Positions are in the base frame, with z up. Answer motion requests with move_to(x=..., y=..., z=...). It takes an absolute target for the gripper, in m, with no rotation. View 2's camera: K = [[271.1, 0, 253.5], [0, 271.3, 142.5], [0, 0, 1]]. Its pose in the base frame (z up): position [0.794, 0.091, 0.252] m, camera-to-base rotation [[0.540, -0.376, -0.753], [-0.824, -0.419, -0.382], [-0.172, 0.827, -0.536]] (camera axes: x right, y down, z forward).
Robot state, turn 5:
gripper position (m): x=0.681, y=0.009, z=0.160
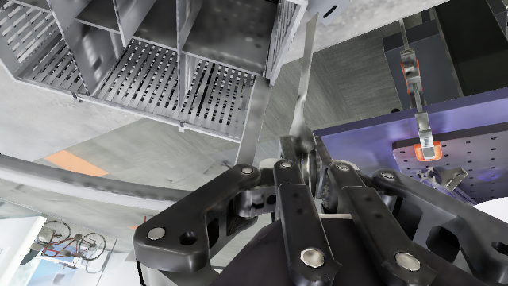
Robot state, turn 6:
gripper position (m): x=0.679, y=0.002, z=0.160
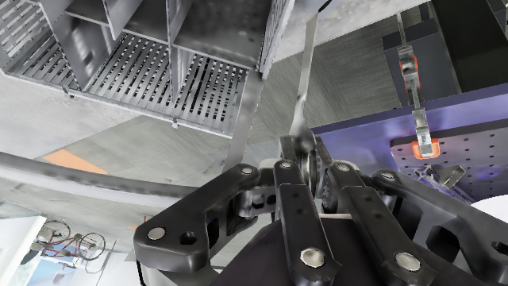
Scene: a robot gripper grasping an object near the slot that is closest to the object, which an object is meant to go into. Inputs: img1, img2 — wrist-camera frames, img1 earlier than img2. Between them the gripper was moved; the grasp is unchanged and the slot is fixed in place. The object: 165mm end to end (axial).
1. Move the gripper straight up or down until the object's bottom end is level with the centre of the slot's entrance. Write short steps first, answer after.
Now at x=0.679, y=0.002, z=0.160
Move by x=0.000, y=0.000, z=-0.016
x: 0.679 + 0.000 = 0.679
y: 0.002 + 0.000 = 0.002
z: 0.160 - 0.016 = 0.144
Answer: move_to(x=0.679, y=0.002, z=0.144)
